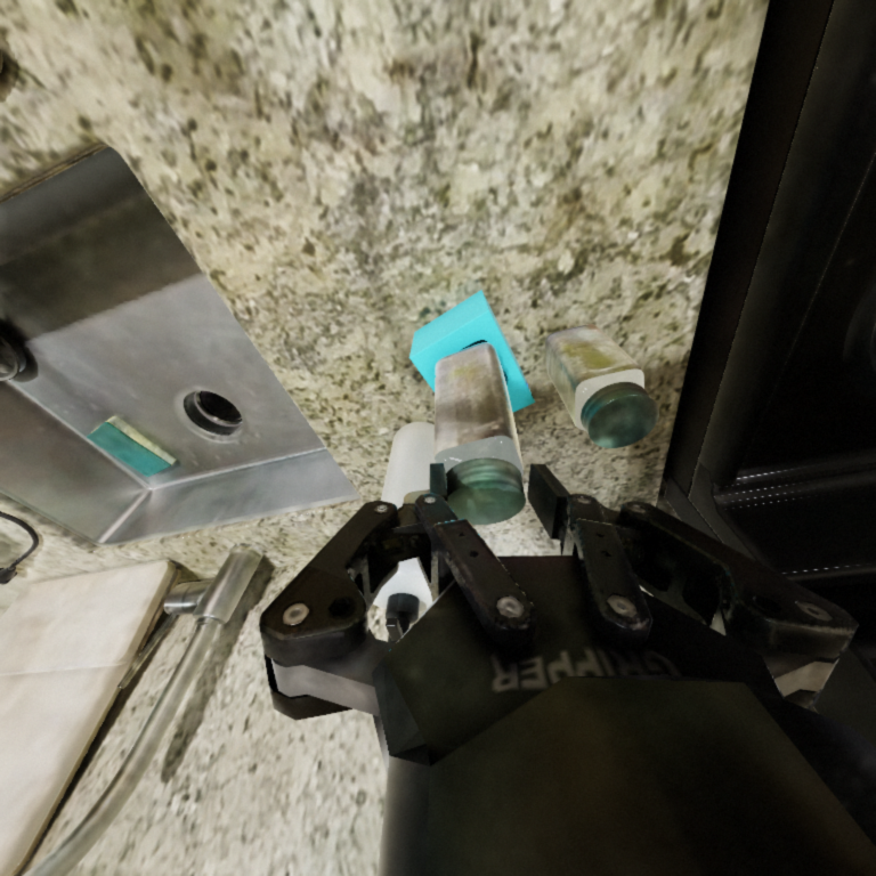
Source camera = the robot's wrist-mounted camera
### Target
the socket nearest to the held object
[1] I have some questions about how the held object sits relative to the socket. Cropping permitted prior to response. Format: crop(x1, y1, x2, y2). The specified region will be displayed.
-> crop(250, 210, 590, 550)
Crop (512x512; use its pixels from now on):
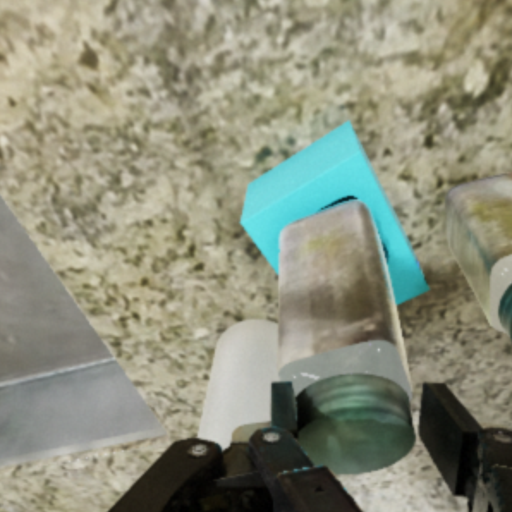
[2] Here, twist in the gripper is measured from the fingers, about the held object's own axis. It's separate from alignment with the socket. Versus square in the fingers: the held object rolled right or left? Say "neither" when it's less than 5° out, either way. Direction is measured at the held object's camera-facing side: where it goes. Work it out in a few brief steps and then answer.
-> Across its leading end, its midline runs from (292, 259) to (376, 230)
Square in the fingers, that would run from (288, 244) to (376, 245)
So it's rolled about 24° left
So: left
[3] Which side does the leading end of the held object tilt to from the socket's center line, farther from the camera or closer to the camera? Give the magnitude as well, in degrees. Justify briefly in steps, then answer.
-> Leading end at (333, 245)
50 mm back along its center line: (342, 313)
If it were straight, that would be at (340, 299)
The difference has a component of 14.6 px farther from the camera
At about 1.87 px/mm, that's 14.6 / 1.87 = 7.8 mm
Its rear end leans asin(7.8 / 50) = 9° that way, so its leading end points closer to the camera
So: closer, 9°
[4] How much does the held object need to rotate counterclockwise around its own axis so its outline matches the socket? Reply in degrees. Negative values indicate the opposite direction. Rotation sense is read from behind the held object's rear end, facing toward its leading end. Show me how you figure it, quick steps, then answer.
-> Across its leading end, its midline runs from (292, 259) to (376, 230)
Matched to the socket, that would run from (295, 264) to (373, 224)
So it's rolled about 9° clockwise
So: 9
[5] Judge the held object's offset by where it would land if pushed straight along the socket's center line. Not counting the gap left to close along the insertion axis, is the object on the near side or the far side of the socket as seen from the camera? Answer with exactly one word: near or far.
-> near
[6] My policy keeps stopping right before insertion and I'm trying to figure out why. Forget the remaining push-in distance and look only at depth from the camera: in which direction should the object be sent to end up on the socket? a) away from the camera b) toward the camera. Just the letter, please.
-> a
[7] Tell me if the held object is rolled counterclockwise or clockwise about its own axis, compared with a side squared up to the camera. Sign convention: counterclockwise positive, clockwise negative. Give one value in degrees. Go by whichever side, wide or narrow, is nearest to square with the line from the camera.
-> 11
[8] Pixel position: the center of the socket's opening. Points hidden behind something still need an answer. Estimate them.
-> (334, 250)
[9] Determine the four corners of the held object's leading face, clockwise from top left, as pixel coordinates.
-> (275, 225), (364, 192), (386, 263), (307, 289)
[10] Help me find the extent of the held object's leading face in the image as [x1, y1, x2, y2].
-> [275, 192, 386, 289]
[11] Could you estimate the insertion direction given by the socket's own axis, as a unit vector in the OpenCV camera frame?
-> [0.02, -0.63, 0.77]
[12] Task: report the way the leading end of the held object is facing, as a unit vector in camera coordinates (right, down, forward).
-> [-0.01, -0.74, 0.67]
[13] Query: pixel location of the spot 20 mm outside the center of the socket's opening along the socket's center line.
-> (337, 269)
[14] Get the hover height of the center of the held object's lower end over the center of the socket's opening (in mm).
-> 5.8 mm
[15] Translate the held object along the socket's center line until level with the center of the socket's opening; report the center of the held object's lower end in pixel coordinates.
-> (332, 240)
